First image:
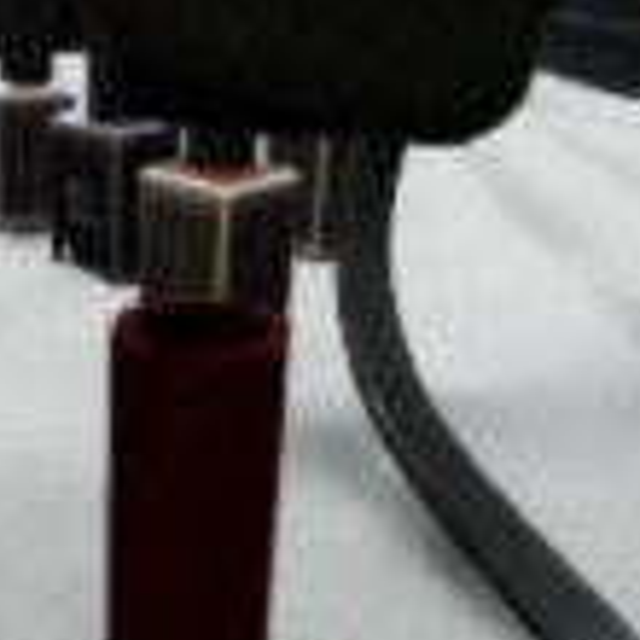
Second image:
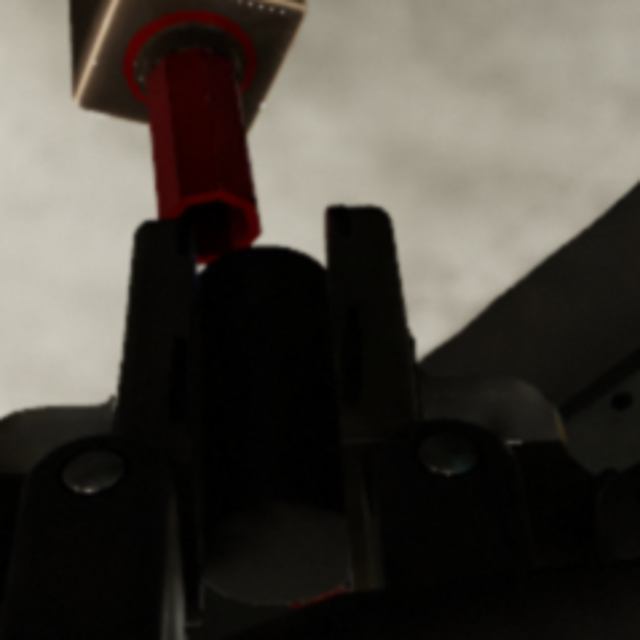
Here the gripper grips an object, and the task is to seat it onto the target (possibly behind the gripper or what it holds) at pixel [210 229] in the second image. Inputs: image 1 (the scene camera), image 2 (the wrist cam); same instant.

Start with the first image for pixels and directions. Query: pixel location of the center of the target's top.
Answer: (201, 325)

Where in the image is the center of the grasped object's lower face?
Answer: (240, 113)

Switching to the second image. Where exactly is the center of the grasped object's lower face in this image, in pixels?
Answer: (262, 297)

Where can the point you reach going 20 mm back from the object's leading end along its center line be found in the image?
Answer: (272, 435)

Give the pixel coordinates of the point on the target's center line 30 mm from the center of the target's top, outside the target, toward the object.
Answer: (235, 422)

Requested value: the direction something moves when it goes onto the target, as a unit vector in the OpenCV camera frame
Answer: [-0.13, -0.66, 0.74]

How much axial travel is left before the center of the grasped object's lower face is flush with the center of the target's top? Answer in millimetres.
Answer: 15.3 mm

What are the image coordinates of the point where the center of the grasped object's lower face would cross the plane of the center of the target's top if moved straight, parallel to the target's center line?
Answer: (247, 205)

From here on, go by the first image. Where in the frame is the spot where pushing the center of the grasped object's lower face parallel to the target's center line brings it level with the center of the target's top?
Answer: (228, 356)

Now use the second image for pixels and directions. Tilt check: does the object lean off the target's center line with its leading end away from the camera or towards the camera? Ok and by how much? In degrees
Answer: 1° away

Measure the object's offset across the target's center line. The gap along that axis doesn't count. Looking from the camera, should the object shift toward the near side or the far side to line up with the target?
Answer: Far side

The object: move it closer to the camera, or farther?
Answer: Farther

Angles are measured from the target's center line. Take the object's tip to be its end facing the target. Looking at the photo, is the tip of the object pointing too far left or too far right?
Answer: It's pointing too far right.

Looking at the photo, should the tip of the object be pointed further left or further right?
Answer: It should be pointed further left.
